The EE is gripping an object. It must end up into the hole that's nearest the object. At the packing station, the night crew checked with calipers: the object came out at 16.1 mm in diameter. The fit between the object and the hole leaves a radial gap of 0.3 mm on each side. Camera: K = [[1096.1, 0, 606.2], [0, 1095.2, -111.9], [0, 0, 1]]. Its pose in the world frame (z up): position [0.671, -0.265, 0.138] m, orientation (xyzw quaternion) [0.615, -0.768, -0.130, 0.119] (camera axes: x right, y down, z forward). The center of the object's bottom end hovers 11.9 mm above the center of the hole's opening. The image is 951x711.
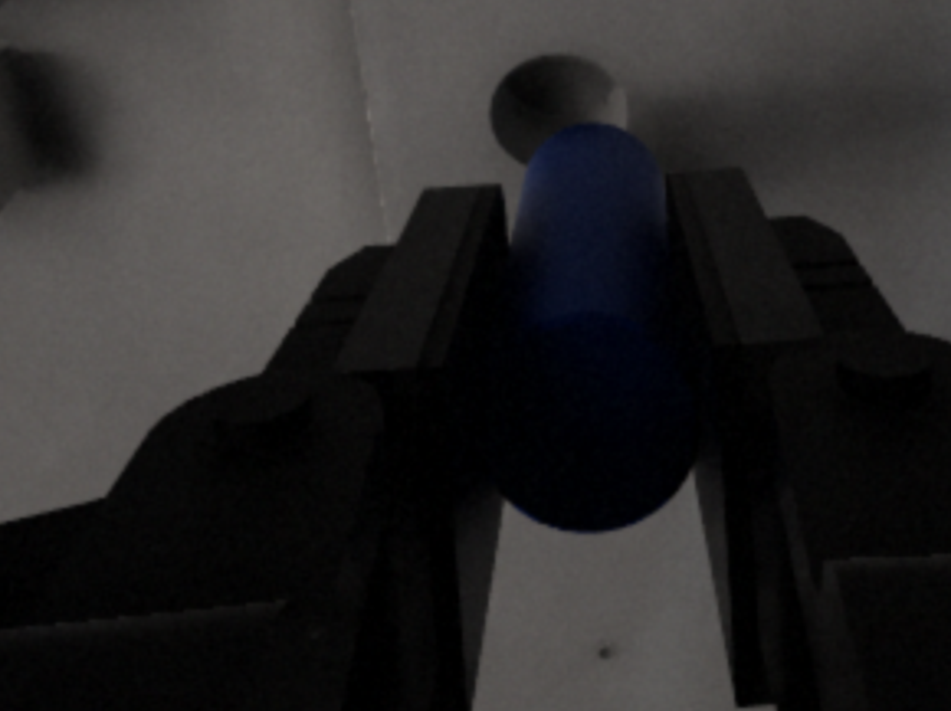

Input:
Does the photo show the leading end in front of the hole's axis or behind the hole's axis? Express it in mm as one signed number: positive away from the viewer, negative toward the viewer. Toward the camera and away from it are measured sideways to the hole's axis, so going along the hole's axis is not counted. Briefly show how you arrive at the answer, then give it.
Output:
Leading end at [593, 190], hole at [558, 115]
Gap along the axis ≈ 11.9 mm
Pushed straight in, it lands at [592, 132]
Its miss has a component of 17.1 px away from the viewer
Scale that way ≈ 6.93 px/mm
Offset = 17.1 / 6.93 = 2.5 mm
Final answer: 2.5
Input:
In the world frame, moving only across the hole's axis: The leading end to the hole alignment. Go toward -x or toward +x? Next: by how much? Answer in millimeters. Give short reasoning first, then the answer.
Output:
Move to the right ≈ -4.1 mm, along [-0.23, -0.97, 0.00]
Move away from the viewer ≈ -2.5 mm, along [-0.97, 0.23, 0.00]
x: -4.1 × -0.23 + -2.5 × -0.97 = 3.4 mm
Final answer: +x, 3.4 mm
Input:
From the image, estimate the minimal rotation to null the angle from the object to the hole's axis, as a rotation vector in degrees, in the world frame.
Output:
[-3, -17, 0]
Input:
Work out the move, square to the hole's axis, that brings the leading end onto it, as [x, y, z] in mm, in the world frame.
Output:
[3.3, 3.5, 0.0]
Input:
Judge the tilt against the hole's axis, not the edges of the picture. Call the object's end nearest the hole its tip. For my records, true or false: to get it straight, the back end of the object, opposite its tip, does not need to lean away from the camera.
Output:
False
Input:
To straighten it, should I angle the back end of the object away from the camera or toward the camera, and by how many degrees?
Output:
Away from the camera, 17 degrees
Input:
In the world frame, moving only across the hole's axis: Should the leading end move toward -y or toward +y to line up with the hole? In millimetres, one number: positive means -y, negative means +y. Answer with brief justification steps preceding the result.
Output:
Move to the right ≈ -4.1 mm, along [-0.23, -0.97, 0.00]
Move away from the viewer ≈ -2.5 mm, along [-0.97, 0.23, 0.00]
y: -4.1 × -0.97 + -2.5 × 0.23 = 3.4 mm
Final answer: -3.4
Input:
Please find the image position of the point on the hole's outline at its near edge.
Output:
[558, 55]
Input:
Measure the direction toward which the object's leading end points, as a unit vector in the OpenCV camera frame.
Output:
[-0.01, -0.06, 1.00]
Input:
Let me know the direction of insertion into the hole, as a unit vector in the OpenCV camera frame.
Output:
[-0.02, -0.35, 0.94]
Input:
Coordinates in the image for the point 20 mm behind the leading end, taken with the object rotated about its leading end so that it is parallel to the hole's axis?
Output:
[595, 314]
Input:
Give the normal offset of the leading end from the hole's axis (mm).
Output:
4.8 mm
